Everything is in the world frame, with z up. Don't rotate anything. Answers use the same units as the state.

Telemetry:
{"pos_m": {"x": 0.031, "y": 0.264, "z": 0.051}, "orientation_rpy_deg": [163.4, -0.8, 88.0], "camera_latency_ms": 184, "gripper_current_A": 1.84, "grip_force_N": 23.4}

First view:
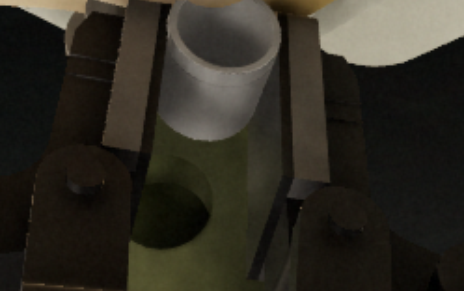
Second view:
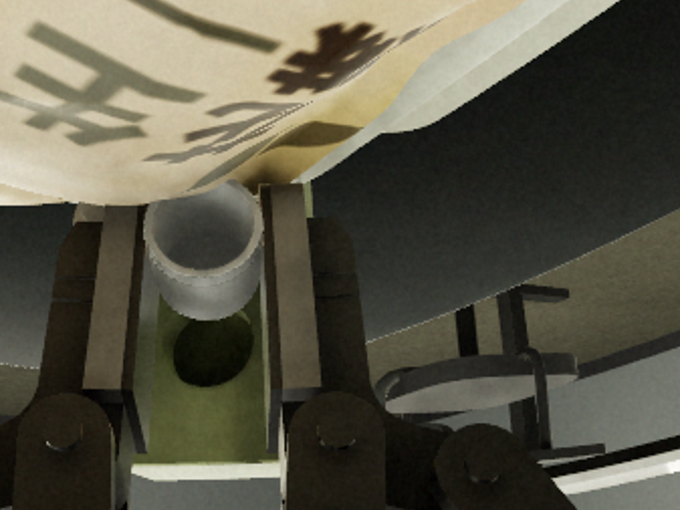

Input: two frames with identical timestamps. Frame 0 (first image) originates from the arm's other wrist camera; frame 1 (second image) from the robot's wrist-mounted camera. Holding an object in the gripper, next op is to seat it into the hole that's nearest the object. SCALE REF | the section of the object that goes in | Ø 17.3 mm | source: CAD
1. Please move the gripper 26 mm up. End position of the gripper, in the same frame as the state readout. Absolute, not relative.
{"x": 0.031, "y": 0.264, "z": 0.077}
